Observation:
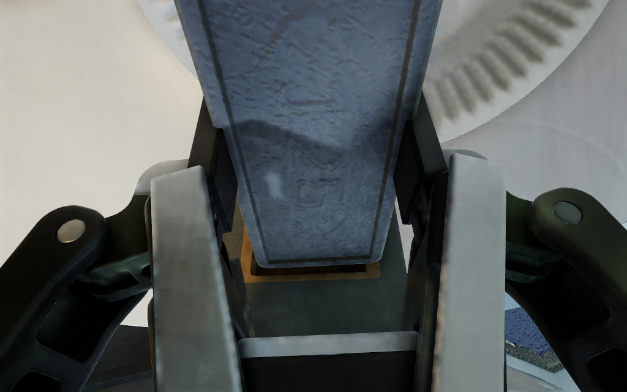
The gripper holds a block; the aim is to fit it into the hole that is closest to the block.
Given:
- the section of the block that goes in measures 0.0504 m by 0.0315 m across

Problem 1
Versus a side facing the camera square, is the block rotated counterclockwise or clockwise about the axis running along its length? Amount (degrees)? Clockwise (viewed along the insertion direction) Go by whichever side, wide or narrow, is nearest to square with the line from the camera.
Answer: counterclockwise, 1 deg

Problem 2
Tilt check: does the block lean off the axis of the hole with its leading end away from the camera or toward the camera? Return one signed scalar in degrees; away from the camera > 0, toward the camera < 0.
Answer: -1

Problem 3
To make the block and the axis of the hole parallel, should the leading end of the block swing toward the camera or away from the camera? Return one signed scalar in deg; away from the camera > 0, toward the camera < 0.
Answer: 1

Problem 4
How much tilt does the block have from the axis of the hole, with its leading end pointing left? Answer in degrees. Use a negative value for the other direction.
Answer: 1

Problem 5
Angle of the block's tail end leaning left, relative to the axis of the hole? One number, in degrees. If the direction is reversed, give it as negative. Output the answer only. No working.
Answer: -1

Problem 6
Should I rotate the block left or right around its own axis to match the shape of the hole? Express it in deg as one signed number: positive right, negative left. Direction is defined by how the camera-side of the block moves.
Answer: -1

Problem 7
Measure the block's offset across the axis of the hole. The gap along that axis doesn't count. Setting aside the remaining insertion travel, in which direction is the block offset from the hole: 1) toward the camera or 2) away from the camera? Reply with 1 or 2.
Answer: 1

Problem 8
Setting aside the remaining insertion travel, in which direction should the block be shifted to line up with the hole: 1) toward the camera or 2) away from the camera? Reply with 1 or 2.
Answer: 2
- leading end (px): [317, 234]
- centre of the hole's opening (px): [308, 240]
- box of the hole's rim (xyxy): [249, 209, 369, 276]
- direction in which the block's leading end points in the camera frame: [0.03, 0.61, 0.79]
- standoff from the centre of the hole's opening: 7.9 mm
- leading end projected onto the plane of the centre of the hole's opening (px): [318, 243]
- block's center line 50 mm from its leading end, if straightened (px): [311, 157]
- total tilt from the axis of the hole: 2 deg
